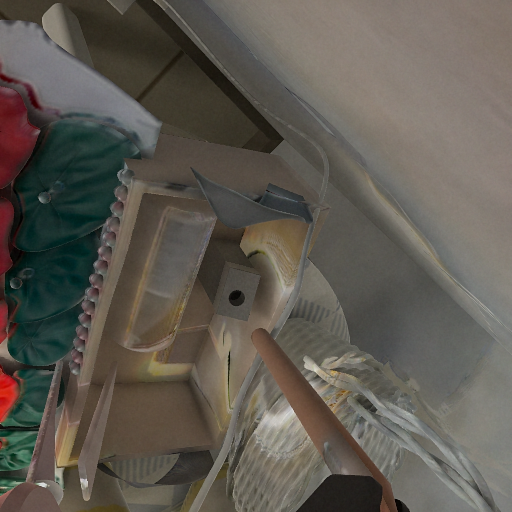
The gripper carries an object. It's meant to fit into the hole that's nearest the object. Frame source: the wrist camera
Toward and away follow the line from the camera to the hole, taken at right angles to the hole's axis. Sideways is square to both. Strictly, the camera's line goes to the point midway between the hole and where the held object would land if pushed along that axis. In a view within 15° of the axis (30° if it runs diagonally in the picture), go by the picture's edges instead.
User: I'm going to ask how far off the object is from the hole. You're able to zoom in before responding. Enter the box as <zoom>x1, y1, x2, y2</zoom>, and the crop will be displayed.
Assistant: <zoom>180, 270, 280, 370</zoom>
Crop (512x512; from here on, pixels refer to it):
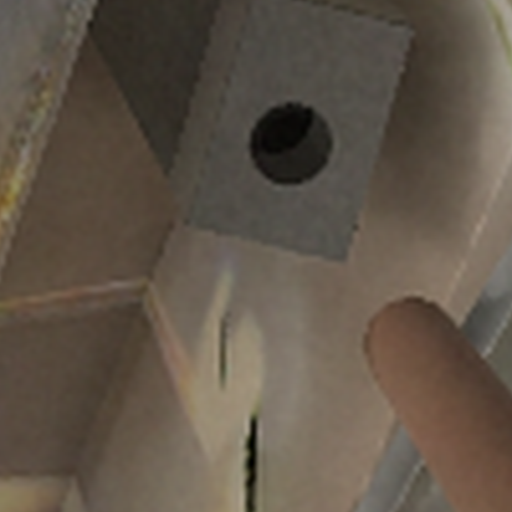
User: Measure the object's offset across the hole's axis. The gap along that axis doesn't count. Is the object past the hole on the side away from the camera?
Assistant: Yes
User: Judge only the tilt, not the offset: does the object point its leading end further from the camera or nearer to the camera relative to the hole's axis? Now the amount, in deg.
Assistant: 5 degrees further
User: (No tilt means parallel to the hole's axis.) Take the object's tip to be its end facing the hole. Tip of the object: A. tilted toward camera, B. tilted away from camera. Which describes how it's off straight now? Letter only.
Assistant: B
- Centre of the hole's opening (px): (291, 144)
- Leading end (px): (411, 344)
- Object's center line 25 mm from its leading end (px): (452, 403)
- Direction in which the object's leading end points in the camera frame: [-0.14, -0.07, 0.99]
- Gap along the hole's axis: 81 mm
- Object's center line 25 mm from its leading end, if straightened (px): (460, 426)
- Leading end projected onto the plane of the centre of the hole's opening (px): (297, 156)
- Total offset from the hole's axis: 2 mm
